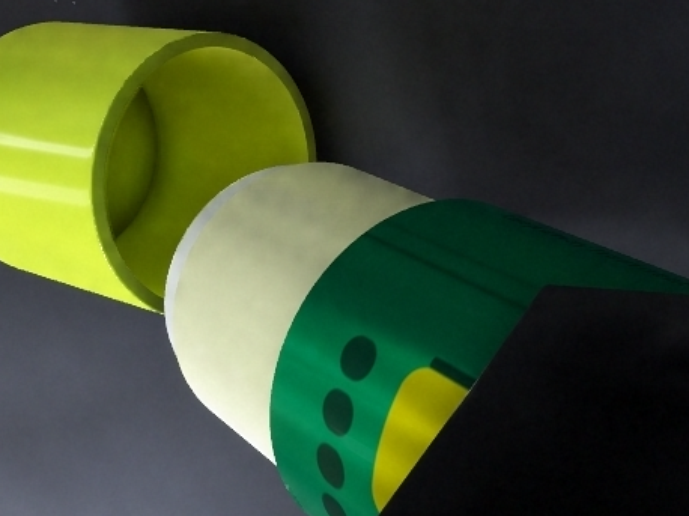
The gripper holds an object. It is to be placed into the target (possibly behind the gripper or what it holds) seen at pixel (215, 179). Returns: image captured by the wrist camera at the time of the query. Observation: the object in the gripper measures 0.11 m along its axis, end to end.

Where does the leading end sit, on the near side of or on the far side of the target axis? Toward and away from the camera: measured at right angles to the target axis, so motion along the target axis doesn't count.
Near side
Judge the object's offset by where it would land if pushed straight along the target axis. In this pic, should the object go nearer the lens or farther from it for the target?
Farther
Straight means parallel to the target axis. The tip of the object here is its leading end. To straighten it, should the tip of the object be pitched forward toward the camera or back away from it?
The tip should be pitched forward toward the camera.
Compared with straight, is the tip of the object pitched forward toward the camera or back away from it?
The tip is pitched back away from the camera.
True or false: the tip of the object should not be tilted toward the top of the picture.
True
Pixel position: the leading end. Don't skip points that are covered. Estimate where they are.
[279, 285]
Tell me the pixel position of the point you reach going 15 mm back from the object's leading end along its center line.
[363, 334]
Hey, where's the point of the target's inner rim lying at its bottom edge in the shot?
[187, 306]
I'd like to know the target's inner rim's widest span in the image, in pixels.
260 px
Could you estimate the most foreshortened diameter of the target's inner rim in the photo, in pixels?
200 px
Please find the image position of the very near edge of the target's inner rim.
[107, 150]
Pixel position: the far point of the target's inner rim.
[304, 203]
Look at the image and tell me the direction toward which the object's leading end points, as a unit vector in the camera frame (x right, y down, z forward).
[-0.62, -0.29, 0.73]
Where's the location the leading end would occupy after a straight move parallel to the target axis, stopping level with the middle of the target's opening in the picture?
[191, 262]
